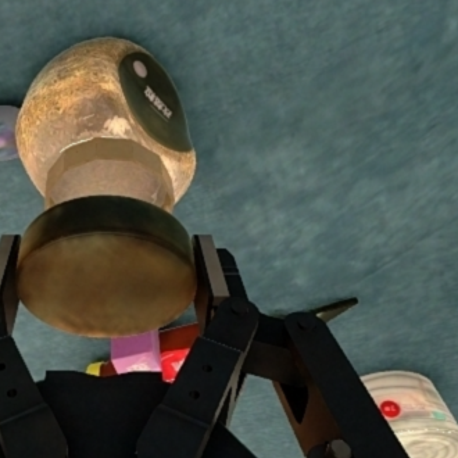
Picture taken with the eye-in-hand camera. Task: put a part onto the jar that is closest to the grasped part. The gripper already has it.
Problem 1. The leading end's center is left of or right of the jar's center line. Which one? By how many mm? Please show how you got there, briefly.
Leading end at (106, 254), jar at (108, 208)
Gap along the axis ≈ 36.4 mm
Pushed straight on, it lands at (106, 192)
Its miss has a component of 2.7 px left
Scale that way ≈ 2.26 px/mm
Offset = 2.7 / 2.26 = 1.2 mm
Answer: left, 1.2 mm

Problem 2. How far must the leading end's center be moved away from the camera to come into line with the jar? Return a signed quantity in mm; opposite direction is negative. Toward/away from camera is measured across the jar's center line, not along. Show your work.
Leading end at (106, 254), jar at (108, 208)
Gap along the axis ≈ 36.4 mm
Pushed straight on, it lands at (106, 192)
Its miss has a component of 16.3 px towards the camera
Scale that way ≈ 1.69 px/mm
Offset = 16.3 / 1.69 = 9.6 mm
Answer: 9.6

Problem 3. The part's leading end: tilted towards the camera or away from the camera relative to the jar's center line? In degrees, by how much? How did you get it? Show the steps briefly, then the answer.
If it were straight, the part would be seen about 47° from end-on
It's seen about 51° from end-on
Its rear end leans 51 - 47 = 4° away from the camera, so its leading end points towards the camera
Answer: towards, 4 degrees

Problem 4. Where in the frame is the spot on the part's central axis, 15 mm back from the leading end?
(105, 286)

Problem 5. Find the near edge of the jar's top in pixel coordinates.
(108, 156)

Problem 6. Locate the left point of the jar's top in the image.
(43, 209)

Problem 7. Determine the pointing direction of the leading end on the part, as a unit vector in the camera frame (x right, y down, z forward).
[0.02, -0.71, 0.71]

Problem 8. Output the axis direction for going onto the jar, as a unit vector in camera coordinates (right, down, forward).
[0.01, -0.66, 0.75]

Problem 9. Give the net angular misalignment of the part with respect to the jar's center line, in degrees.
4 degrees
